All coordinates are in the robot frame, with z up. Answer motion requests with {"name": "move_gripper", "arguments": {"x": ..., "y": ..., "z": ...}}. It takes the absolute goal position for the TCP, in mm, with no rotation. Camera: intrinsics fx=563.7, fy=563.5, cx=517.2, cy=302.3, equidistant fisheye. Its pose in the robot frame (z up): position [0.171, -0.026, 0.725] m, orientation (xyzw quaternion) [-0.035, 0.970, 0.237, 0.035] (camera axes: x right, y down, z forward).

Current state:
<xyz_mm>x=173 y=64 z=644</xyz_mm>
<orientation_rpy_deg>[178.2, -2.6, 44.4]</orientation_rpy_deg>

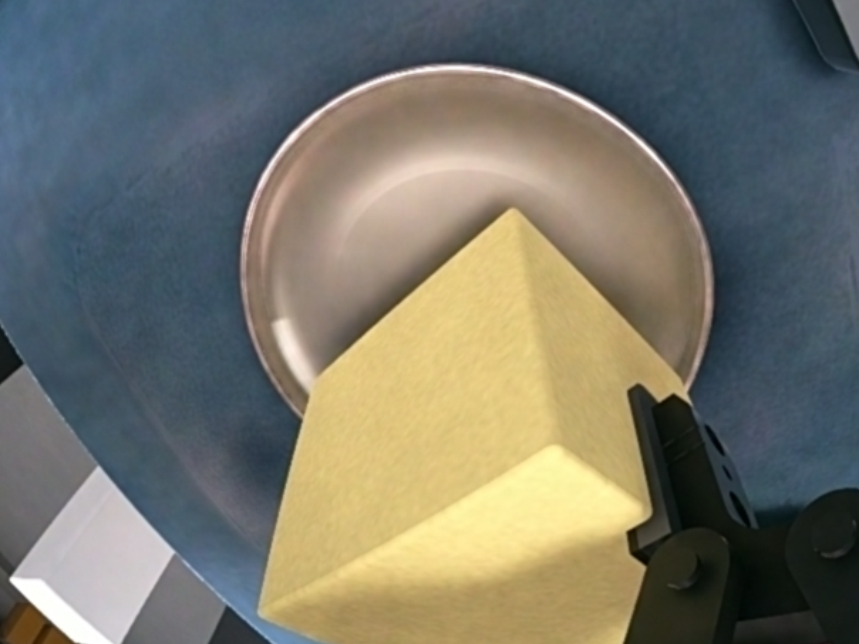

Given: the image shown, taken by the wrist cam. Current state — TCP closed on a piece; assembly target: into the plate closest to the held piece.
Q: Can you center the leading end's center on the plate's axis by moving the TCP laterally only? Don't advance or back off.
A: {"name": "move_gripper", "arguments": {"x": 186, "y": 56, "z": 644}}
